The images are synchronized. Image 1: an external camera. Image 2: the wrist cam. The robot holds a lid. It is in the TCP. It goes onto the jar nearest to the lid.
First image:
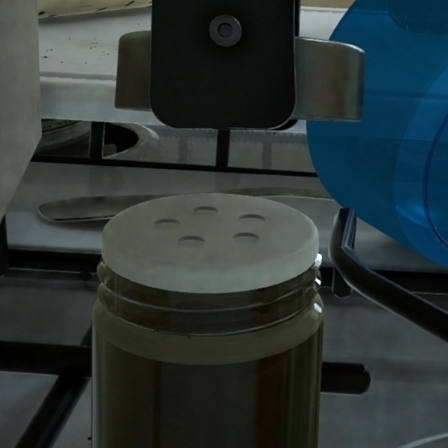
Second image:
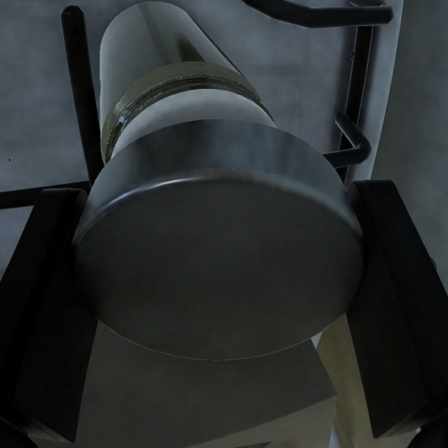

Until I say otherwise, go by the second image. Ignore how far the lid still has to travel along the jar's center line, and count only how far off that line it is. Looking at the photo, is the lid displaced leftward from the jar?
Yes
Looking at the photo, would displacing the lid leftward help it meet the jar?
No
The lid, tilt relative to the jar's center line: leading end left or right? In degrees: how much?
right, 14 degrees
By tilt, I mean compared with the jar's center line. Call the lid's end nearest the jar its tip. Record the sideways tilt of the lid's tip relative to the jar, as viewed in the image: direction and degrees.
Right, 14°
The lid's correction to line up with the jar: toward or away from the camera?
Away
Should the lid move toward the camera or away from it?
away
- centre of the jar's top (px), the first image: [212, 225]
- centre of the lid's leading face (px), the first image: [240, 115]
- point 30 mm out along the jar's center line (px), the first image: [216, 65]
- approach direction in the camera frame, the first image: [-0.05, 0.98, 0.18]
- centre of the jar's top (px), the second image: [202, 180]
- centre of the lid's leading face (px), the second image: [218, 233]
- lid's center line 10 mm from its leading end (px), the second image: [218, 279]
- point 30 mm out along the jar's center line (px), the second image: [246, 288]
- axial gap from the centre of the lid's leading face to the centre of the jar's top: 20.5 mm
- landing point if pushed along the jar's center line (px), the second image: [192, 166]
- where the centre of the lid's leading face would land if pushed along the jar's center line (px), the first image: [236, 223]
